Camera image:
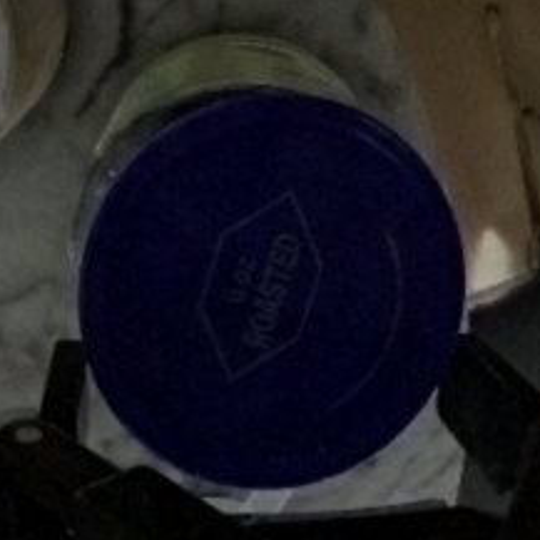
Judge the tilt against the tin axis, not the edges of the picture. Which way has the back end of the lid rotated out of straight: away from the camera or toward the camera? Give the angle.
Toward the camera, 20°

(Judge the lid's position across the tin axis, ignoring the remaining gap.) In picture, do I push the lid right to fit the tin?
No

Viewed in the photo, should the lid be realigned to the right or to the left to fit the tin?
Left

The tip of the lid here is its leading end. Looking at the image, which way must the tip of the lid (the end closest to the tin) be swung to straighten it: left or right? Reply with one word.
right

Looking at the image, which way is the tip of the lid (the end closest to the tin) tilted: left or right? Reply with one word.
left
